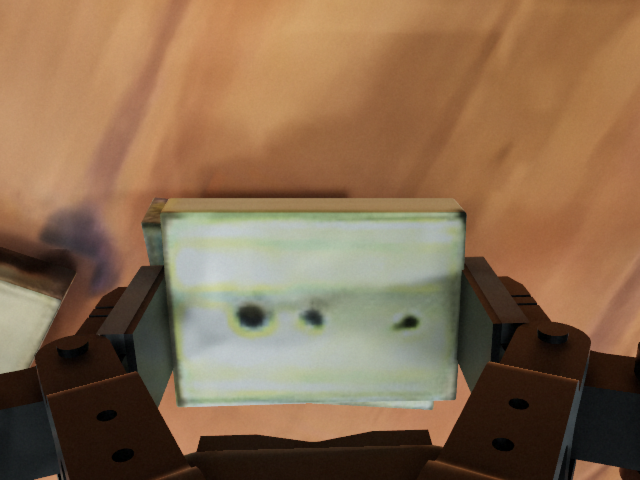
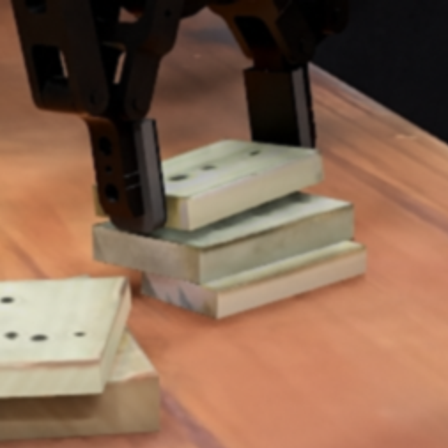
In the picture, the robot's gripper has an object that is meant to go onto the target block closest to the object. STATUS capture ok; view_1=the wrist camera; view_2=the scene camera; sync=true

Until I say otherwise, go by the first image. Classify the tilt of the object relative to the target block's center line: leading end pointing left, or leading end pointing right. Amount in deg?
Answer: Right, 1 degree

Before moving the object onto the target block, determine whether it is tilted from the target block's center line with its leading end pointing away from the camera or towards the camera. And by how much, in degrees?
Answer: Away, 4 degrees

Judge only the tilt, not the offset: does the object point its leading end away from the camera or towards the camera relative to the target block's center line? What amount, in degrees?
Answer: Away, 4 degrees

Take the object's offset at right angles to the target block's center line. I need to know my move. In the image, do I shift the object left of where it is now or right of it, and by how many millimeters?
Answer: Left of it, 3.7 mm

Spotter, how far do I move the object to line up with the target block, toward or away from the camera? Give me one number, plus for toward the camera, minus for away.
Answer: -10.0 mm

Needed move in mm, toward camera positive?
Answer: -10.0 mm
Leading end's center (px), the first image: [312, 292]
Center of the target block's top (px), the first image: [298, 323]
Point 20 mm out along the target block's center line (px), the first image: [298, 372]
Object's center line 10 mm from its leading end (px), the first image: [312, 311]
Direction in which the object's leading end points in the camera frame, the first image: [-0.01, -0.34, 0.94]
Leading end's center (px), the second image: [209, 199]
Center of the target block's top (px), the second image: [223, 213]
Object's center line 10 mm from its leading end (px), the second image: [206, 170]
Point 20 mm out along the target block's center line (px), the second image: [220, 156]
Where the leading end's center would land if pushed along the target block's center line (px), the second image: [210, 206]
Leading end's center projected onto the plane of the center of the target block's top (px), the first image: [312, 287]

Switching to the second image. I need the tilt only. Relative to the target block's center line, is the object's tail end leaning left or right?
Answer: Left
